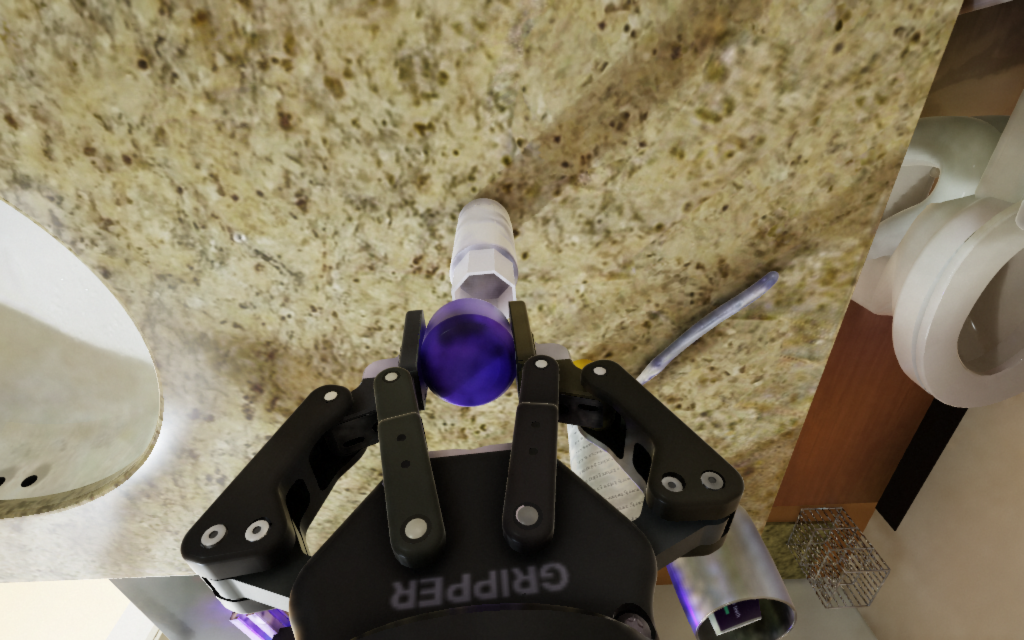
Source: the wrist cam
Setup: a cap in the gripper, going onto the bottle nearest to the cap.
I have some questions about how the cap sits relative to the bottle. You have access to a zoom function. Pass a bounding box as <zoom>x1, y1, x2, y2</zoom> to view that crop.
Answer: <zoom>340, 220, 580, 460</zoom>
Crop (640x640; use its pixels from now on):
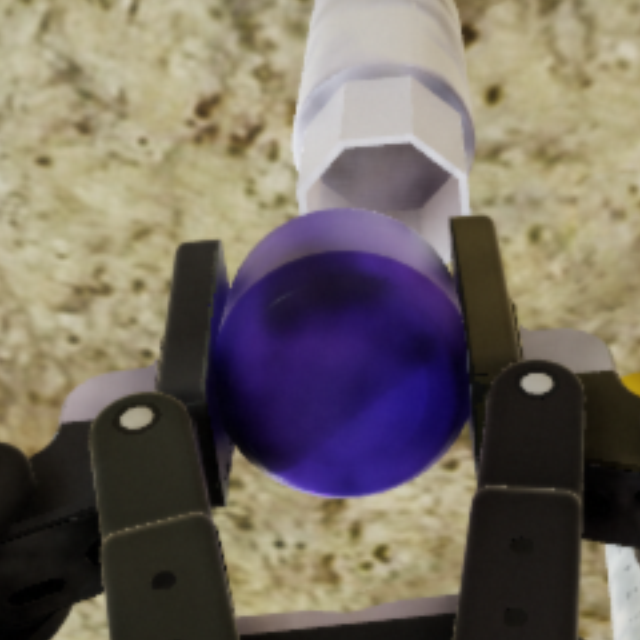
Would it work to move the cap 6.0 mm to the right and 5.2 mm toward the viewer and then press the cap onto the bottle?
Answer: Not yet. Tilt the cap's tail end 14° away from the viewer, pivoting on its leading end. Then make that move, and slide it straight on.
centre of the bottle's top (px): [385, 214]
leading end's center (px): [344, 317]
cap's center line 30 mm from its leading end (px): [339, 386]
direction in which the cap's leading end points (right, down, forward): [-0.06, -0.28, 0.96]
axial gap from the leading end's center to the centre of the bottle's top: 25.8 mm
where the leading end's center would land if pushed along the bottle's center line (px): [349, 239]
